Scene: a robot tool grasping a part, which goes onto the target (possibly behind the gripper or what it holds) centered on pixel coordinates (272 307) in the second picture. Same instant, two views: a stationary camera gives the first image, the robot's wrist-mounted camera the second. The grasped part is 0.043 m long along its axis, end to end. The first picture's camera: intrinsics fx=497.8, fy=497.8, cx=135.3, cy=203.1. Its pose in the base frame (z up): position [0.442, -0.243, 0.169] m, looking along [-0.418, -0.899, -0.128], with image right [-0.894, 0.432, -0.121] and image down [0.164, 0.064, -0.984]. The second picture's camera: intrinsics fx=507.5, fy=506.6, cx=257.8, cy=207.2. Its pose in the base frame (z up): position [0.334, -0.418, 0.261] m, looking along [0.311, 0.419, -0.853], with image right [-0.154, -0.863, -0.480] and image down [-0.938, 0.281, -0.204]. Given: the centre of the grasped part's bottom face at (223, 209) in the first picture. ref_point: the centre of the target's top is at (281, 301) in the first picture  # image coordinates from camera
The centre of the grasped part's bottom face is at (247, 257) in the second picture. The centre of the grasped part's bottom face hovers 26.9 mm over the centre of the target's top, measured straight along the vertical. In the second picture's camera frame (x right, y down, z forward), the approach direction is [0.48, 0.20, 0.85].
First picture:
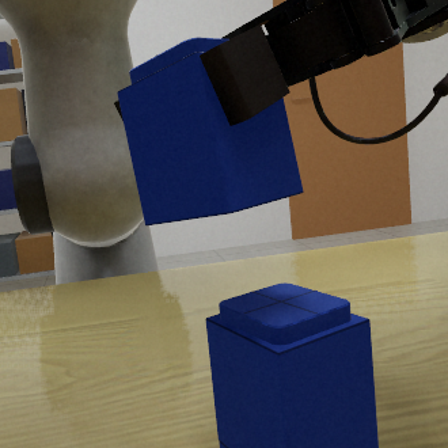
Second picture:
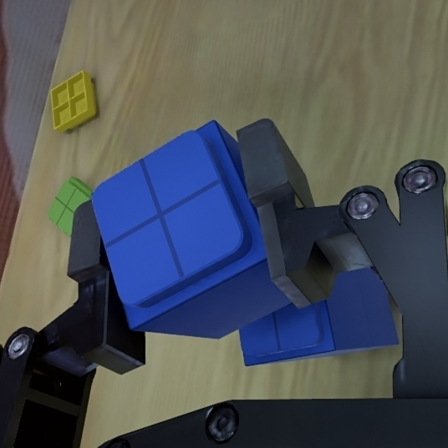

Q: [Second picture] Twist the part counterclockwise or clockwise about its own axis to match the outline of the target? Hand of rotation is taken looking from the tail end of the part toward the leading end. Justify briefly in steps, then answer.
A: Across its leading end, its midline runs from (196, 284) to (300, 229)
Matched to the target, that would run from (193, 270) to (305, 244)
So it's rolled about 15° counterclockwise
Final answer: Clockwise
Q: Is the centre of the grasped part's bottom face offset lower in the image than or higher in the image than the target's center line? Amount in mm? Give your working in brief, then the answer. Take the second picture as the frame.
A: Leading end at (247, 257), target at (272, 307)
Gap along the axis ≈ 26.9 mm
Pushed straight on, it lands at (291, 268)
Its miss has a component of 41.4 px up in the image
Scale that way ≈ 3.29 px/mm
Offset = 41.4 / 3.29 = 12.6 mm
Final answer: Higher, 12.6 mm
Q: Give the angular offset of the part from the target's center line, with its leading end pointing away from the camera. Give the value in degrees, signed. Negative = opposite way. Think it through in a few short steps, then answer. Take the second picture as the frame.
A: Leading end at (247, 257)
30 mm back along its center line: (193, 231)
If it were straight, that would be at (176, 240)
The difference has a component of 14.4 px towards the camera
At about 3.81 px/mm, that's 14.4 / 3.81 = 3.8 mm
Its tail end leans asin(3.8 / 30) = 7° that way, so its leading end points away from the camera
Final answer: 7
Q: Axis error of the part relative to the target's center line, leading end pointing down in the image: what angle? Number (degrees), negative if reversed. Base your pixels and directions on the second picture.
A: 5
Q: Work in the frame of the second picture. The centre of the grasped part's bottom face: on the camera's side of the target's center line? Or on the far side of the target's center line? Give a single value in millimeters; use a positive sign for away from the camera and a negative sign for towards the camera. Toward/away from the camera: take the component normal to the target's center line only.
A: -4.4
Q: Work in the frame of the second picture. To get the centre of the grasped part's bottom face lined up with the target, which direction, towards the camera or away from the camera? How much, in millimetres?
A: Away, 4.4 mm
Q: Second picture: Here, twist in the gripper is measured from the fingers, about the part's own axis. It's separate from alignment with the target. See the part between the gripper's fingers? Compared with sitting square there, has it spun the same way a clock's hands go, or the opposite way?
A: It has spun the opposite way to a clock's hands, by 6°.
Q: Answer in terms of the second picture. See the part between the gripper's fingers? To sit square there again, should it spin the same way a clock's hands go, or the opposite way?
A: It should spin the same way as a clock's hands, by 6°.
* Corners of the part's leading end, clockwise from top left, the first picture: (144, 226), (217, 206), (304, 192), (231, 213)
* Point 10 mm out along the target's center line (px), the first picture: (278, 266)
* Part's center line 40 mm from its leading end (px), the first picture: (192, 67)
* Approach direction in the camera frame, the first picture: [0.12, 0.98, 0.13]
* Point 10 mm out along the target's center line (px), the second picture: (256, 305)
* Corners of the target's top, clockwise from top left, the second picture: (229, 274), (304, 254), (321, 344), (241, 359)
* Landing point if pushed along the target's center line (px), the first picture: (232, 303)
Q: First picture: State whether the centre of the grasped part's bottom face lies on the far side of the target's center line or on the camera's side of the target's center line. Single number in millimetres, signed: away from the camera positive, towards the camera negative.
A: 0.4
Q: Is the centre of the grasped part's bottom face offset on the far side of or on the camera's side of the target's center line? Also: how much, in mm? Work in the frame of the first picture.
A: Far side, 0.4 mm
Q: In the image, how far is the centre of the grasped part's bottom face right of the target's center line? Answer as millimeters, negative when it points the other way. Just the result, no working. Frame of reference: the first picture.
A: -13.3
